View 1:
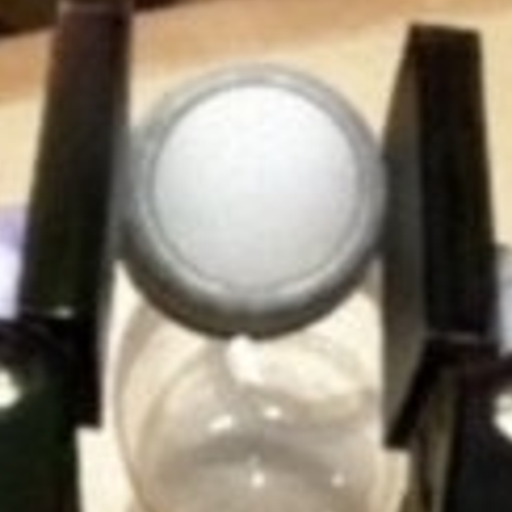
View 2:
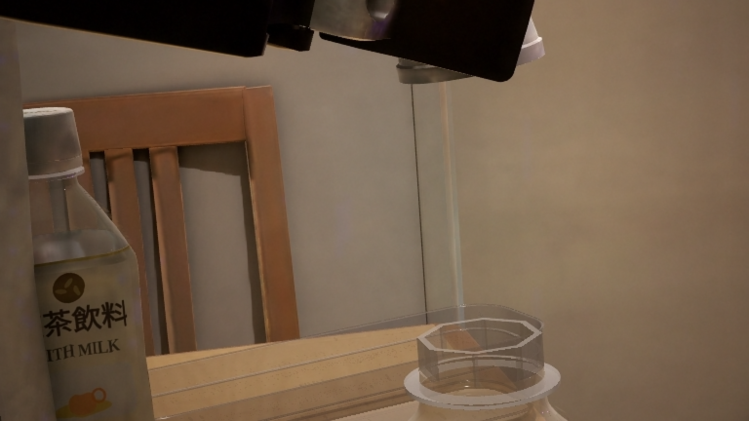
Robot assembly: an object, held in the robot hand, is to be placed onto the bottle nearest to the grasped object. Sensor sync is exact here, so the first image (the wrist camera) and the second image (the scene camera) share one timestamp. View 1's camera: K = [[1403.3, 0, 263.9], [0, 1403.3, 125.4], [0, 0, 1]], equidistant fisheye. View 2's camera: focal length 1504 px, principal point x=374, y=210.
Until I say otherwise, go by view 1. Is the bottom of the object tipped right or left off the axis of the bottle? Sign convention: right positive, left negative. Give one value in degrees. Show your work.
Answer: Bottom at x=249, y=205
10 mm back along its center line: x=254, y=189
If it were straight, that would be at x=252, y=174
The difference has a component of 2.1 px right
At about 9.99 px/mm, that's 2.1 / 9.99 = 0.2 mm
Its rear end leans asin(0.2 / 10) = 1° that way, so its bottom points left
So: -1

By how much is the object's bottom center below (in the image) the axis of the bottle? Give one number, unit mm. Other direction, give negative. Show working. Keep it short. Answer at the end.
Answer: Bottom at x=249, y=205, bottle at x=315, y=327
Gap along the axis ≈ 52.1 mm
Pushed straight on, it lands at x=235, y=315
Its miss has a component of 11.3 px toward the top of the picture
Scale that way ≈ 6.83 px/mm
Offset = 11.3 / 6.83 = 1.7 mm
So: -1.7

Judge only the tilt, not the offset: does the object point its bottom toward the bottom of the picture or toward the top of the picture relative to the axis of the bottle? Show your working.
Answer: Bottom at x=249, y=205
10 mm back along its center line: x=254, y=189
If it were straight, that would be at x=252, y=174
The difference has a component of 13.8 px toward the bottom of the picture
At about 9.47 px/mm, that's 13.8 / 9.47 = 1.5 mm
Its rear end leans asin(1.5 / 10) = 9° that way, so its bottom points toward the top of the picture
So: Up

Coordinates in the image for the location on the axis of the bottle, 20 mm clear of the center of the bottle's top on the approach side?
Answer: x=328, y=293

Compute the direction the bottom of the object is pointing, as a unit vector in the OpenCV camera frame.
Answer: [-0.07, 0.21, 0.97]

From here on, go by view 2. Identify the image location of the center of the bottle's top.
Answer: x=479, y=334

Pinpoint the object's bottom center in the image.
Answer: x=471, y=68

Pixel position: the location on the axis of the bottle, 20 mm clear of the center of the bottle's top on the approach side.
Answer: x=473, y=237

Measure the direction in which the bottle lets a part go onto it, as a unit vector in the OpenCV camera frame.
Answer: [0.07, 0.98, 0.20]

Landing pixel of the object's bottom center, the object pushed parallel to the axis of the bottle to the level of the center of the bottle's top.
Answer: x=485, y=318

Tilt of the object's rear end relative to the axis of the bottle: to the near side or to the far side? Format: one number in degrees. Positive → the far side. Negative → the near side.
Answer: -1
